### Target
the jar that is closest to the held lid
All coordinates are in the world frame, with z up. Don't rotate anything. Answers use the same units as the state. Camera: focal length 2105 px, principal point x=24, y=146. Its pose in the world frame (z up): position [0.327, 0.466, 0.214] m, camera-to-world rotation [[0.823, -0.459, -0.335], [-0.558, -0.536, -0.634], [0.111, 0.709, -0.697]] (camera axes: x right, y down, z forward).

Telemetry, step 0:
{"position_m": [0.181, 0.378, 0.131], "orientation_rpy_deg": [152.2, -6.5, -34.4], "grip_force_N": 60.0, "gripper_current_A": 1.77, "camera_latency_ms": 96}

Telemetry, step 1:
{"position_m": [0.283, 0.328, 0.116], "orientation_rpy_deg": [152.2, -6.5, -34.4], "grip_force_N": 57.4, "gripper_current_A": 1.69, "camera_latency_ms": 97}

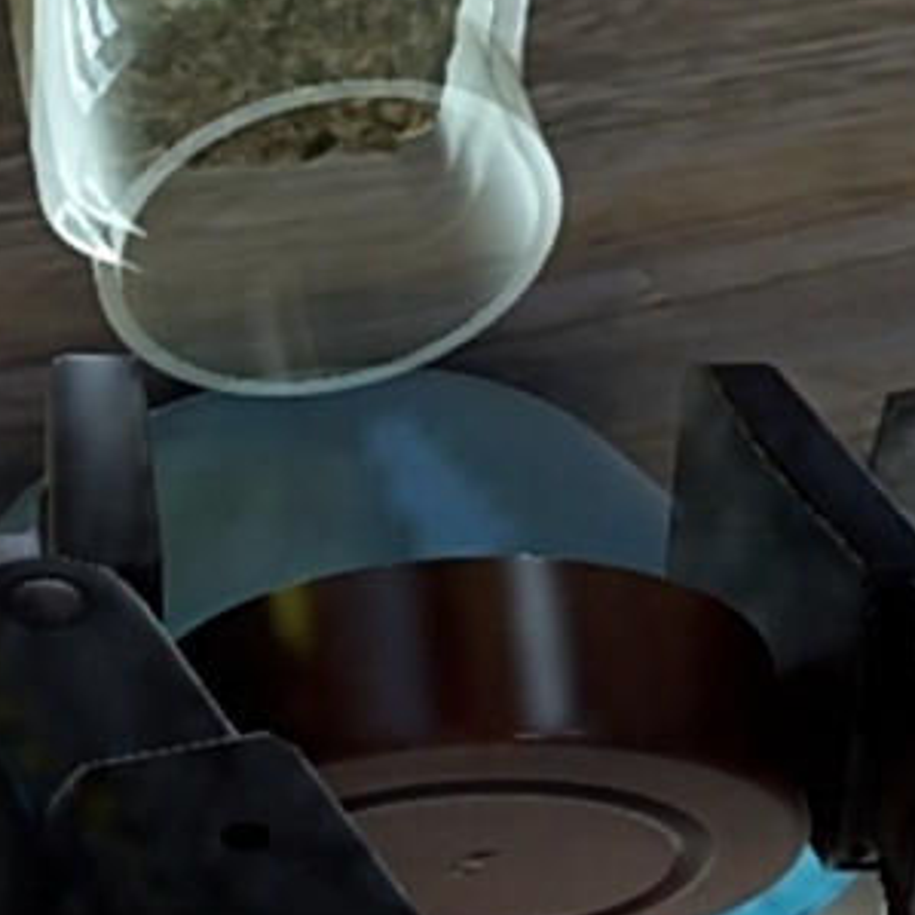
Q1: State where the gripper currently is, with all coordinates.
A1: [0.283, 0.328, 0.116]
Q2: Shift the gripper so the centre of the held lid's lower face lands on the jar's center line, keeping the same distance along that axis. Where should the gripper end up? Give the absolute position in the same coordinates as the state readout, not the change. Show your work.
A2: Now at [0.283, 0.328, 0.116]
Move by [0.002, 0.006, 0.000]
x: 0.283 + 0.002 = 0.285
y: 0.328 + 0.006 = 0.334
z: 0.116 + 0.000 = 0.116
Answer: [0.285, 0.334, 0.116]
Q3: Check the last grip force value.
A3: 57.4 N
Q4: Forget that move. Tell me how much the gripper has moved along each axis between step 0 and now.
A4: [0.102, -0.050, -0.015]
